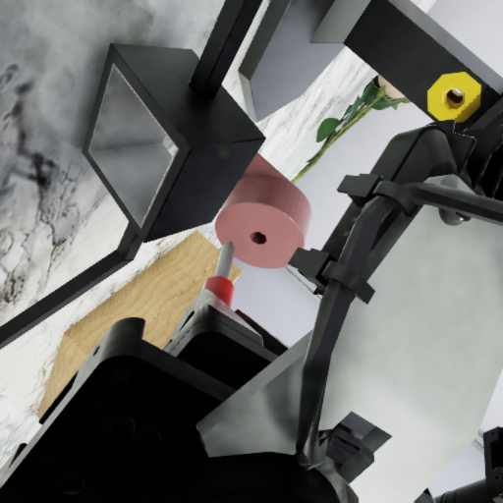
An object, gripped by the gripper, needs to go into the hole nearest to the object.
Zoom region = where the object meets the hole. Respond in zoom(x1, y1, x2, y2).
zoom(170, 190, 280, 300)
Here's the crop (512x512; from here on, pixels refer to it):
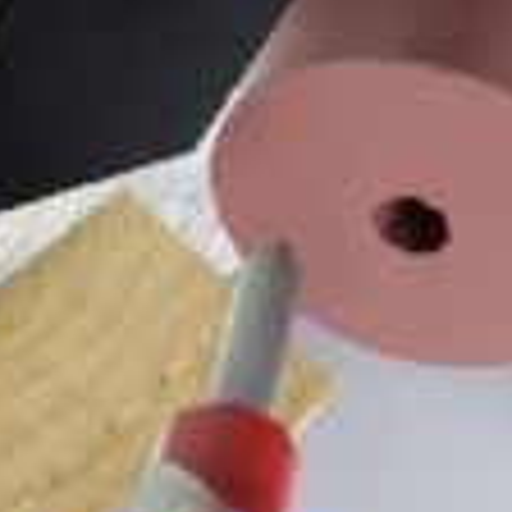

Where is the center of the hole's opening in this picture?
(411, 226)

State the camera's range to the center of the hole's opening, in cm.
24.4 cm

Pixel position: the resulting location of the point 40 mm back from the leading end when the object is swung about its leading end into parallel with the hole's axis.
(166, 505)

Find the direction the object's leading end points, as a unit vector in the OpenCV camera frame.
[0.11, -0.63, 0.77]

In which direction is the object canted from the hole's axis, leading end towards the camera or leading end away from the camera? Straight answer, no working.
away

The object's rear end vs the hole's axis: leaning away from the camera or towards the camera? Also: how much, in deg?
towards, 11°

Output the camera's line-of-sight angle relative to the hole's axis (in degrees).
48°

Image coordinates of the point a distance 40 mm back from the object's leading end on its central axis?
(223, 479)

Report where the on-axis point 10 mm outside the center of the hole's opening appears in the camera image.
(389, 282)

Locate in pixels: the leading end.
(279, 248)

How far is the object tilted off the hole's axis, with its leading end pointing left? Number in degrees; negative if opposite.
7

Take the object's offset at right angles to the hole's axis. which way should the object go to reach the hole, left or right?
right

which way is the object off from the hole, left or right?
left
